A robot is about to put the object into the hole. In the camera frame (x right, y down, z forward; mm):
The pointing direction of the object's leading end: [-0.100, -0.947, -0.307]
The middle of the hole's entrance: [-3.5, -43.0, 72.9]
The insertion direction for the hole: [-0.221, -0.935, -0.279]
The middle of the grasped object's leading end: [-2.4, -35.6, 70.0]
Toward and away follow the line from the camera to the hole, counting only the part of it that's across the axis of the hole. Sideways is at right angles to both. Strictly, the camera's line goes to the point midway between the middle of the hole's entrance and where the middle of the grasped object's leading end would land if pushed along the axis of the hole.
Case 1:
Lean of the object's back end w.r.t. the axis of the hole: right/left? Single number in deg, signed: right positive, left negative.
-7
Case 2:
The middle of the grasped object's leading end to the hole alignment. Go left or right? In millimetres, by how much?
0 mm
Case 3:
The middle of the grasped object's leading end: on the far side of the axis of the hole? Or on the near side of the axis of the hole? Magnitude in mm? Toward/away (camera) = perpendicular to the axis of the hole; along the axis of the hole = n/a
near side, 5 mm
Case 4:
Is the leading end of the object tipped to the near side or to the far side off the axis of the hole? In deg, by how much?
near side, 1 degree
